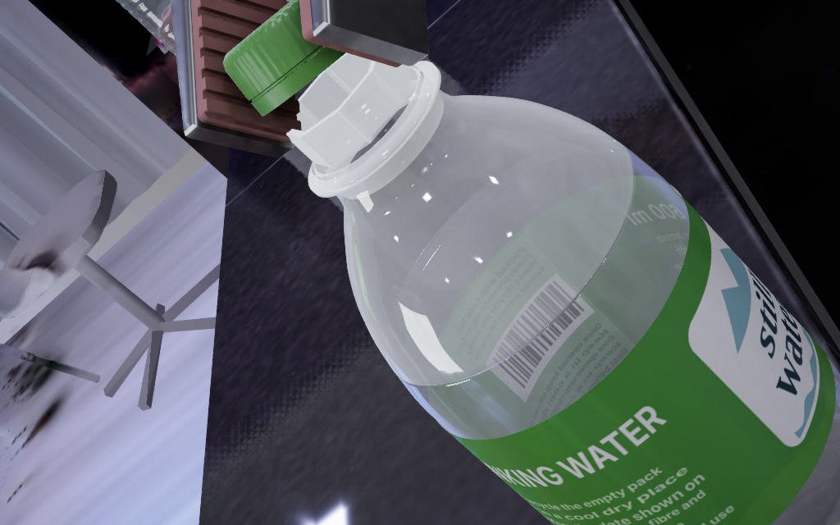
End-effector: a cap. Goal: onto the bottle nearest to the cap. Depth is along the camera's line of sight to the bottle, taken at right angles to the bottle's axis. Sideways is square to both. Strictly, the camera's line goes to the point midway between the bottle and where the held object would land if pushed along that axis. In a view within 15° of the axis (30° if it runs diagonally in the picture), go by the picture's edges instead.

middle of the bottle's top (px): (332, 88)
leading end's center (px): (328, 62)
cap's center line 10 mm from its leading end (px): (291, 15)
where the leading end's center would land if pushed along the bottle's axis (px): (350, 83)
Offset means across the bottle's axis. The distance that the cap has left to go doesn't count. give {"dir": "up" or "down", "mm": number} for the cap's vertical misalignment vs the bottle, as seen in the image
{"dir": "up", "mm": 3}
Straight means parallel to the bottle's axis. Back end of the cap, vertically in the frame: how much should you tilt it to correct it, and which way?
7°, down
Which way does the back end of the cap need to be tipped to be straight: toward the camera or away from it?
The back end needs to be tipped toward the camera.
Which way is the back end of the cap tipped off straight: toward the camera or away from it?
The back end is tipped away from the camera.
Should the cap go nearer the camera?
No
